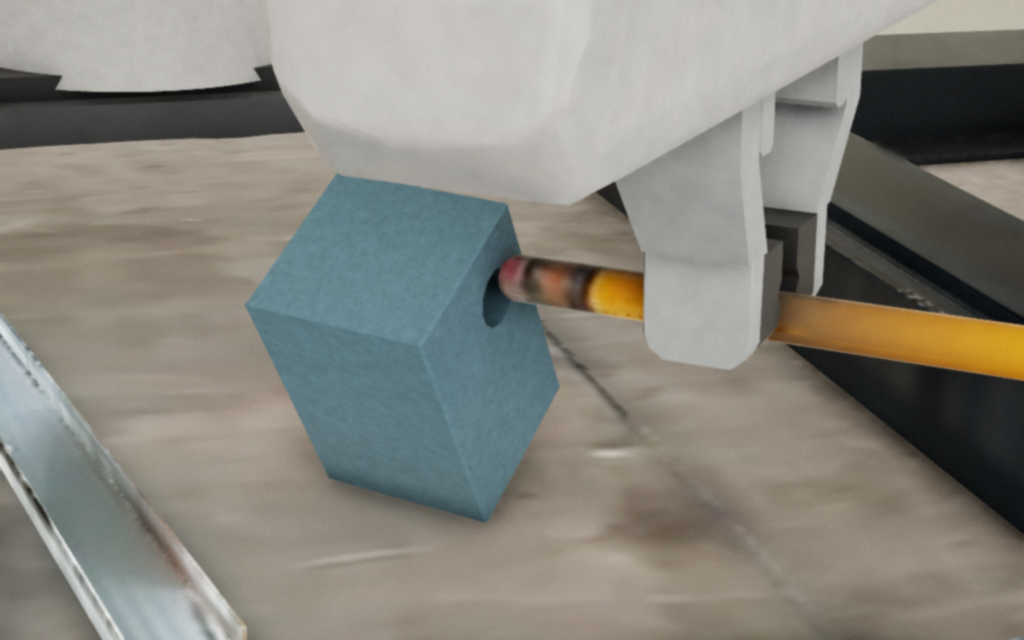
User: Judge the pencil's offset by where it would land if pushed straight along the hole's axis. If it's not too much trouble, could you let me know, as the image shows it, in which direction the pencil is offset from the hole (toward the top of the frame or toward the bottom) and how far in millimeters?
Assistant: Toward the top of the frame, 3.9 mm
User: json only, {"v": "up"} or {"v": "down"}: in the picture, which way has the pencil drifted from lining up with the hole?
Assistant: {"v": "up"}
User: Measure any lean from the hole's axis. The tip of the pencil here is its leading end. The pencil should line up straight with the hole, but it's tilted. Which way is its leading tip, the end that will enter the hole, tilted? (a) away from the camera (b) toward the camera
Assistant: a
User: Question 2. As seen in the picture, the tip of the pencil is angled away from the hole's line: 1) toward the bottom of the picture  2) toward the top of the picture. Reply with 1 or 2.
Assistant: 1
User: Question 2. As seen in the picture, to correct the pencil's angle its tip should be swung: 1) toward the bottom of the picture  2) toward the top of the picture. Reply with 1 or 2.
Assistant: 2
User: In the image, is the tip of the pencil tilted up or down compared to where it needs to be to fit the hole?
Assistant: down
